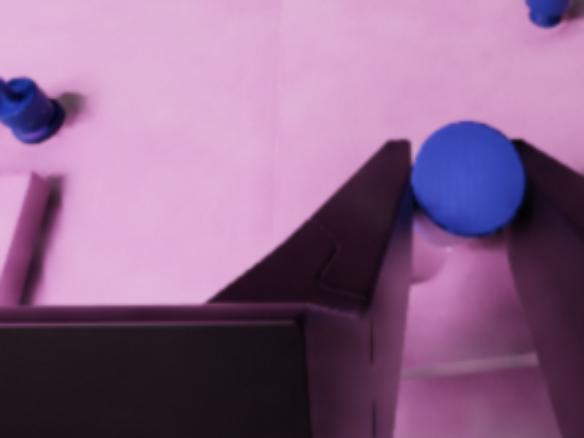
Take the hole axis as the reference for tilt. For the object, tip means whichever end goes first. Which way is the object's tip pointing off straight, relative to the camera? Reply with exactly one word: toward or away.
away
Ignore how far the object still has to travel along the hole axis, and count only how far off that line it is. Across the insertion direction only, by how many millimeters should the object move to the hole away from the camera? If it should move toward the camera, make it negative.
-4.4 mm
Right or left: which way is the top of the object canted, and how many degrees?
Right, 3.1 degrees
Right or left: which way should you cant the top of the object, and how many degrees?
Left, 3.1 degrees
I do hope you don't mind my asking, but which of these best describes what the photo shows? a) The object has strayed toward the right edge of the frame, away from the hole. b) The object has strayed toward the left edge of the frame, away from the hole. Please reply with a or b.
a
